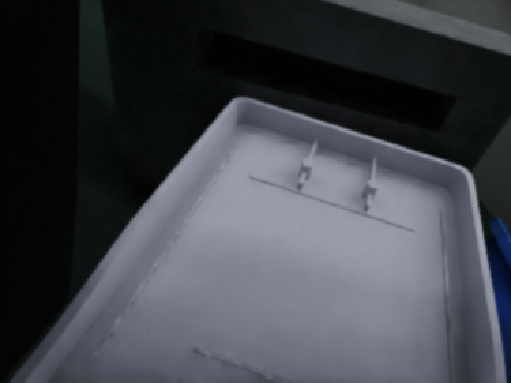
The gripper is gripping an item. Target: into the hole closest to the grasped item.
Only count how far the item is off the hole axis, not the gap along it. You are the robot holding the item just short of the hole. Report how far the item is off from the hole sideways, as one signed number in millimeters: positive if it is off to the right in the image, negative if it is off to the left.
+6.4 mm

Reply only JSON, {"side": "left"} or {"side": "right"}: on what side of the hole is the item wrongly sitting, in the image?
{"side": "right"}

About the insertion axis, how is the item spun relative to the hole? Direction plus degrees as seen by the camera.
CCW 2°

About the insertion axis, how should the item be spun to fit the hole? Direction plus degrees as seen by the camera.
CW 2°

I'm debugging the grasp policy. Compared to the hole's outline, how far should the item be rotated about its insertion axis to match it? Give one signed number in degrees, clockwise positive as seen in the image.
2°

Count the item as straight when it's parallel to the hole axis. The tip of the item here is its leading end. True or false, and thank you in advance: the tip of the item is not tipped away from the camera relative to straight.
True

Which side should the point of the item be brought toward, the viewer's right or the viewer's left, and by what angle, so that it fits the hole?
The viewer's left, 10°

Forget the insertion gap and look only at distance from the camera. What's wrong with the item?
Too far from the camera.

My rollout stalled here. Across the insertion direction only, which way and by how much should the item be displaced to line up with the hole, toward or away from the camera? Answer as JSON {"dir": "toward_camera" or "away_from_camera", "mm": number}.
{"dir": "toward_camera", "mm": 15.5}

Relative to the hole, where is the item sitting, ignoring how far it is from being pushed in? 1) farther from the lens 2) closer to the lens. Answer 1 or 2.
1
